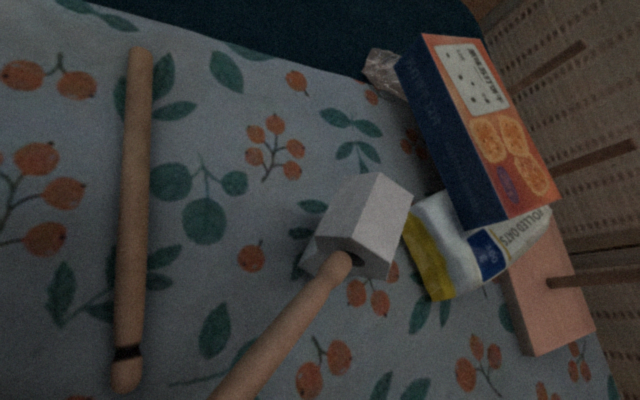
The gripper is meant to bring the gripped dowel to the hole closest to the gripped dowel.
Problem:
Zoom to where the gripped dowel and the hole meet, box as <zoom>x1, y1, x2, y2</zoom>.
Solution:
<zoom>260, 200, 420, 360</zoom>
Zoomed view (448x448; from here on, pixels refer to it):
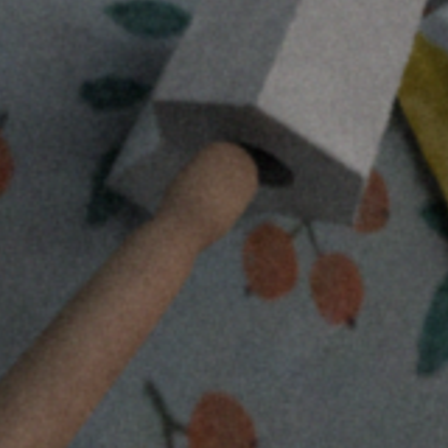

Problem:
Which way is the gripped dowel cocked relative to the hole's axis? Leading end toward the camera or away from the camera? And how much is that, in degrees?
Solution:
2° toward

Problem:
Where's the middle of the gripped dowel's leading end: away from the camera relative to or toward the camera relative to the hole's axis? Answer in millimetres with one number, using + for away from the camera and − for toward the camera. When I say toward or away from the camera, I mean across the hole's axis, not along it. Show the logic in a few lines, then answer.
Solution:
Leading end at (243, 151), hole at (253, 164)
Gap along the axis ≈ 3.9 mm
Pushed straight in, it lands at (250, 135)
Its miss has a component of 25.4 px toward the camera
Scale that way ≈ 1.87 px/mm
Offset = 25.4 / 1.87 = 13.6 mm
So: -13.6

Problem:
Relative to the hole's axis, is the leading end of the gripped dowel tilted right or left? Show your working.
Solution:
Leading end at (243, 151)
50 mm back along its center line: (81, 352)
If it were straight, that would be at (139, 392)
The difference has a component of 70.0 px left
At about 5.63 px/mm, that's 70.0 / 5.63 = 12.4 mm
Its rear end leans asin(12.4 / 50) = 14° that way, so its leading end points right
So: right

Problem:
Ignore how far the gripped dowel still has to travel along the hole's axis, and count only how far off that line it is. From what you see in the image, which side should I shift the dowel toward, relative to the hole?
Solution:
The right

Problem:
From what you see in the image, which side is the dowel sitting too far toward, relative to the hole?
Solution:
The left
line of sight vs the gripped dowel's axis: 70°
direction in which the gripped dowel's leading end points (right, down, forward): [0.63, -0.65, 0.42]
